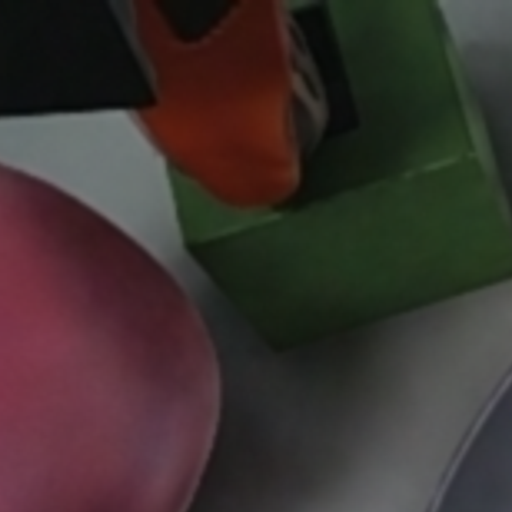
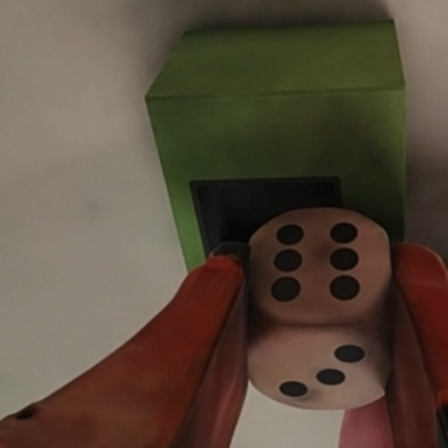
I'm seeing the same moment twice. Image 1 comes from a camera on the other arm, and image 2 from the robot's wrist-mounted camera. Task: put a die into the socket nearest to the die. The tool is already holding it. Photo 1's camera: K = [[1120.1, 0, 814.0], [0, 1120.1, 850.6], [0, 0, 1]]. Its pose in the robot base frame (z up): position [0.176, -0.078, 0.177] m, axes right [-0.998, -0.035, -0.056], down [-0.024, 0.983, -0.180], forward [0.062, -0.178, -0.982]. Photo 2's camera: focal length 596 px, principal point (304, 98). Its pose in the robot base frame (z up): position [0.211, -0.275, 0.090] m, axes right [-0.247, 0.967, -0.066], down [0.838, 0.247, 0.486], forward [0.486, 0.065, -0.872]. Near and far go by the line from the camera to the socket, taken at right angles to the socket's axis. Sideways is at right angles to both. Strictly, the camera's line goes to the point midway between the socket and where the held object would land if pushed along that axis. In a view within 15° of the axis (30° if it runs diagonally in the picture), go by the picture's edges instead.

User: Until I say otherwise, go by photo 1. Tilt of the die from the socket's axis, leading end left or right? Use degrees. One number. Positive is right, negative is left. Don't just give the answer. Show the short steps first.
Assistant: Leading end at (261, 122)
10 mm back along its center line: (227, 81)
If it were straight, that would be at (232, 78)
The difference has a component of 6.2 px left
At about 5.34 px/mm, that's 6.2 / 5.34 = 1.2 mm
Its tail end leans asin(1.2 / 10) = 7° that way, so its leading end points right
Answer: 7

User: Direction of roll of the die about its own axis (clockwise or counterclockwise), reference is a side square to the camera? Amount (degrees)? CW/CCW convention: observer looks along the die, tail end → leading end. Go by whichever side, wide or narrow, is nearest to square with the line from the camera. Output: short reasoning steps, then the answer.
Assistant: Across its leading end, its midline runs from (197, 150) to (326, 93)
Square to the camera, that would run from (207, 170) to (315, 73)
So it's rolled about 22° clockwise
Answer: 22° clockwise

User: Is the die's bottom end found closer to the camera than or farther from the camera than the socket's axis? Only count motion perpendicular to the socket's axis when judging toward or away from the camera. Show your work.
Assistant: Photo 1: leading end at (261, 122), socket at (264, 87)
Photo 2: leading end at (322, 252), socket at (272, 238)
Let g be the gap along the axis, d the offset away from photo 1's camera, and s the offset to the right in photo 1
s ≈ -4.1 mm
In photo 1 it looks -4.3 mm out along the axis: 0.77 g + 0.64 d + 0.01 s = -4.3
In photo 2 it looks 11.4 mm across the axis (right is positive): -0.87 d - 0.49 s = 11.4
Solving: g = 3.4 mm, d = -10.8 mm
Answer: closer

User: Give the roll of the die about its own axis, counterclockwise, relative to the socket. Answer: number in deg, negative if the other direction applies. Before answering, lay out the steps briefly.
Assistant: Across its leading end, its midline runs from (197, 150) to (326, 93)
Matched to the socket, that would run from (197, 150) to (326, 93)
So it's rolled about 0°
Answer: 0
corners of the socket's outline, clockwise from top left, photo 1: (176, 51), (321, 5), (353, 124), (205, 171)
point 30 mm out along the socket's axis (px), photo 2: (253, 353)
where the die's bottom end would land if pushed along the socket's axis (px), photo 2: (323, 241)
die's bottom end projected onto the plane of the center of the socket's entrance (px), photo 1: (270, 135)

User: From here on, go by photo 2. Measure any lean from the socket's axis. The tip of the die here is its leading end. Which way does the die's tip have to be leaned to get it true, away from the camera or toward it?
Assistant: Away

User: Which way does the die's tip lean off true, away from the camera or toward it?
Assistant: Toward
